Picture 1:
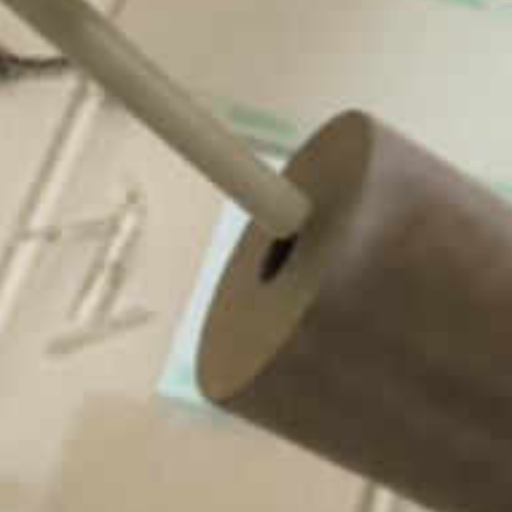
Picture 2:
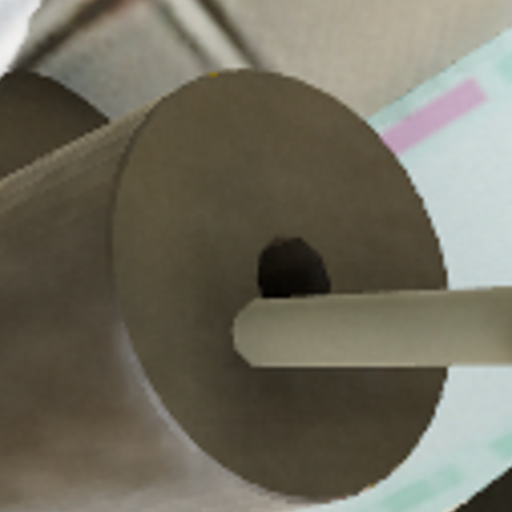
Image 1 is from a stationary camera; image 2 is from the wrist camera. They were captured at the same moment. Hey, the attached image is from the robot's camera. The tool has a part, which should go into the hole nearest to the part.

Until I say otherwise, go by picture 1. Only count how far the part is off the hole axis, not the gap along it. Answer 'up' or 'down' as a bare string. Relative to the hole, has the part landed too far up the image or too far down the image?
up
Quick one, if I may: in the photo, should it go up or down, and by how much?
Down, 3.8 mm
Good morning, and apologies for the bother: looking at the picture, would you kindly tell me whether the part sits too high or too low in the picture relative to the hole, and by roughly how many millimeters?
Too high, by 3.8 mm
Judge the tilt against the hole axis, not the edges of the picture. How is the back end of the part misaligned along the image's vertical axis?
Tilted up
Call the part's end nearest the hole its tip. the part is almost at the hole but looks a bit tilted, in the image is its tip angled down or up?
its tip is angled down.
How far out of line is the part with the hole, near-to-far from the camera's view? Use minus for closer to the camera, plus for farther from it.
-7.2 mm
